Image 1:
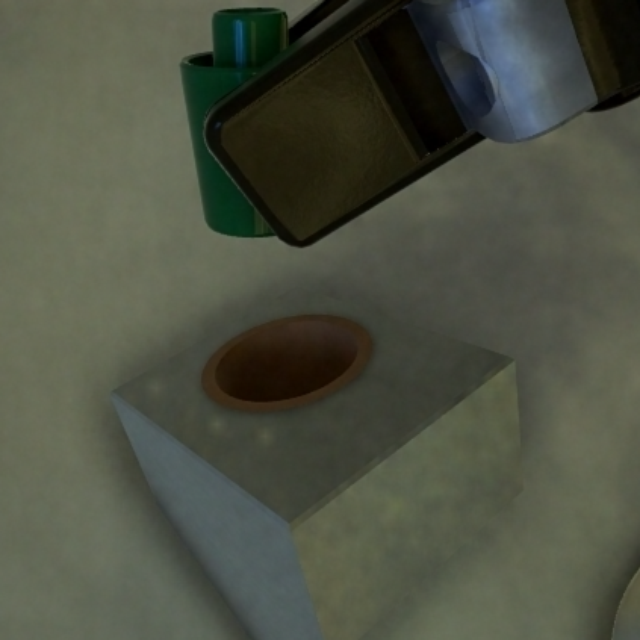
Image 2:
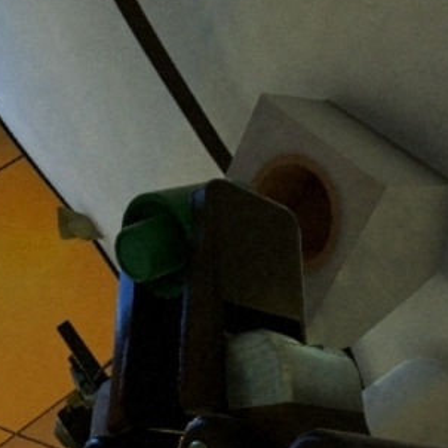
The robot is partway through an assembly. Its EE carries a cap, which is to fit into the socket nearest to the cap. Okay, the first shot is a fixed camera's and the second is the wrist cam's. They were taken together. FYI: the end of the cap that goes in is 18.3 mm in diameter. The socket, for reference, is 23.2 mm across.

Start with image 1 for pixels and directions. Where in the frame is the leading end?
(257, 219)

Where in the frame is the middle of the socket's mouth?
(285, 358)

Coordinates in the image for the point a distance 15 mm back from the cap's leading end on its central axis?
(253, 113)

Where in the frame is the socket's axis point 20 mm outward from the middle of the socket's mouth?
(254, 242)

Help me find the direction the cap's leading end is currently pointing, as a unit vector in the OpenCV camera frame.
[0.02, 0.86, 0.51]

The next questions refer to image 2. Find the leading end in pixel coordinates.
(236, 216)

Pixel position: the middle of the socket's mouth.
(290, 214)

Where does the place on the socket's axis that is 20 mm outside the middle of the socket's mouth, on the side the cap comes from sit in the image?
(227, 218)

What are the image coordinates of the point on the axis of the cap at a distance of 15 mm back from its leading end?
(184, 236)

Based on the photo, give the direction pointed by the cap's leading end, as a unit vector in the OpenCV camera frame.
[0.66, -0.21, 0.72]

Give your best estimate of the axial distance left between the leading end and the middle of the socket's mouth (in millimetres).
21.7

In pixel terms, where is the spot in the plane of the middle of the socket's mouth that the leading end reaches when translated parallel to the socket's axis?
(305, 211)

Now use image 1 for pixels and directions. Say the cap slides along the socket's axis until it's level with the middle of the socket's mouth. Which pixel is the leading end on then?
(289, 343)

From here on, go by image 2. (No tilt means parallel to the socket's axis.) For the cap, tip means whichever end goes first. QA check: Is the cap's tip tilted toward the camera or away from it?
The tip is tilted 3° away from the camera.

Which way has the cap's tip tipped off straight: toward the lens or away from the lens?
Away from the lens, by 3°.

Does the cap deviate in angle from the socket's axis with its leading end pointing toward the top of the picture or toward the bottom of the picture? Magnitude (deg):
12° up

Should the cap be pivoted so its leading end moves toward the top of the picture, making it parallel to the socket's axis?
No

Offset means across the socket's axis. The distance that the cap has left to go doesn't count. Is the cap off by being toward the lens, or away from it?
Toward the lens, 4.6 mm.

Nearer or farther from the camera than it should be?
nearer
